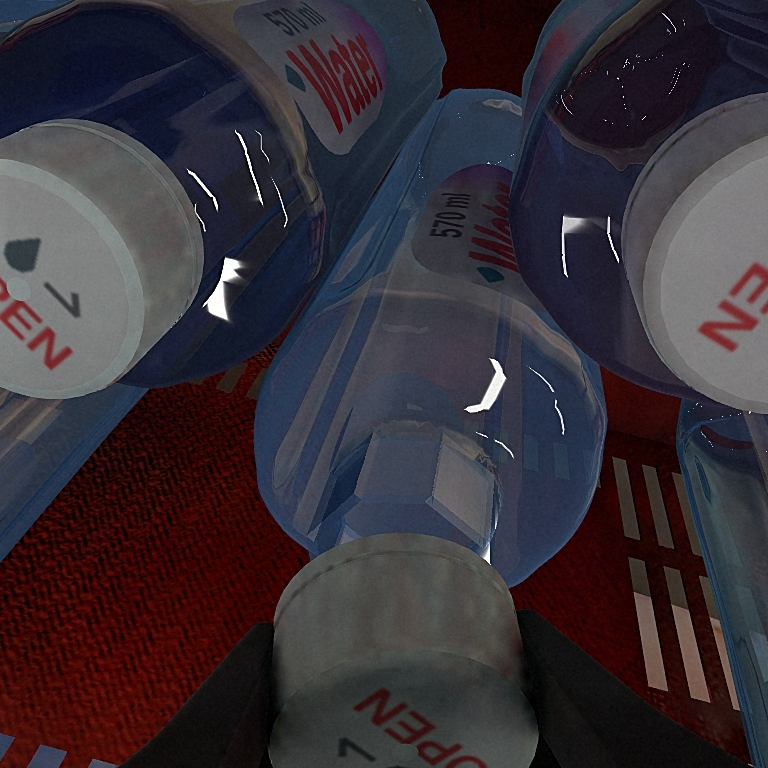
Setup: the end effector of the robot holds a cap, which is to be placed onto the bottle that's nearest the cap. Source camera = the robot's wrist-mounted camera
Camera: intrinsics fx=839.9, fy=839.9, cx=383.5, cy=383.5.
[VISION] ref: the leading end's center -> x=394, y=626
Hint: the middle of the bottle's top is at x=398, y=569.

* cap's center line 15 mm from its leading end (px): x=402, y=718
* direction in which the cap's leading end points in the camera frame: [-0.05, -0.48, 0.88]
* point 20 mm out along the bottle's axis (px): x=375, y=682
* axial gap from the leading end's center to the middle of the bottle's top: 6 mm
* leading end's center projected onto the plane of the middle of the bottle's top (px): x=400, y=596
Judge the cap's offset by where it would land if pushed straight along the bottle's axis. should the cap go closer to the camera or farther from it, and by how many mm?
closer to the camera, 5 mm
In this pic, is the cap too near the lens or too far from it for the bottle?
Too far
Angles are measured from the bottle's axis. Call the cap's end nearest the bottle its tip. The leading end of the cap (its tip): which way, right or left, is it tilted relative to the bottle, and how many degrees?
Left, 12°
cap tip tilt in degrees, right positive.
-12
